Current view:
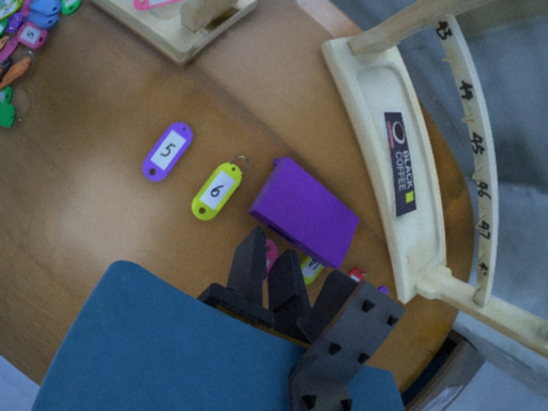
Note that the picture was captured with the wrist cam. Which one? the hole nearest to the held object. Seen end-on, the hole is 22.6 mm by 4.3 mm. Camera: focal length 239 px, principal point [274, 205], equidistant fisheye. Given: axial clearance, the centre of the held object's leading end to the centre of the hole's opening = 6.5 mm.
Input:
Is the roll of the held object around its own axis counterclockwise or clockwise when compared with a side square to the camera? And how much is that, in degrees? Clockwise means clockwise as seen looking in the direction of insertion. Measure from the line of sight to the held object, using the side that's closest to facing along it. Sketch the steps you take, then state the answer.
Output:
Across its leading end, its midline runs from [265, 236] to [276, 244]
Square to the camera, that would run from [264, 236] to [278, 244]
So it's rolled about 34° clockwise
Answer: clockwise, 34 degrees

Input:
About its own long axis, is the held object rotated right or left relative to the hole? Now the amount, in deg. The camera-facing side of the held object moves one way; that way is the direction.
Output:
right, 12 degrees

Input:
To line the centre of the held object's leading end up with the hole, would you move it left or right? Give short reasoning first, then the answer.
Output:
Leading end at [271, 240], hole at [281, 234]
Gap along the axis ≈ 6.5 mm
Pushed straight in, it lands at [275, 232]
Its miss has a component of 6.1 px left
Scale that way ≈ 1.49 px/mm
Offset = 6.1 / 1.49 = 4.1 mm
Answer: right

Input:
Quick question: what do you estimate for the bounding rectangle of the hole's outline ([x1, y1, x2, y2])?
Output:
[267, 224, 295, 243]

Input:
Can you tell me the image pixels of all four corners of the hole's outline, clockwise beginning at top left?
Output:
[267, 225], [270, 224], [295, 243], [292, 243]

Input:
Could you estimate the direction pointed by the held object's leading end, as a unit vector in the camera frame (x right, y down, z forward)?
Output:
[0.48, -0.82, 0.31]

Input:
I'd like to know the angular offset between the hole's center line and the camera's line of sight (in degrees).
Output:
73 degrees
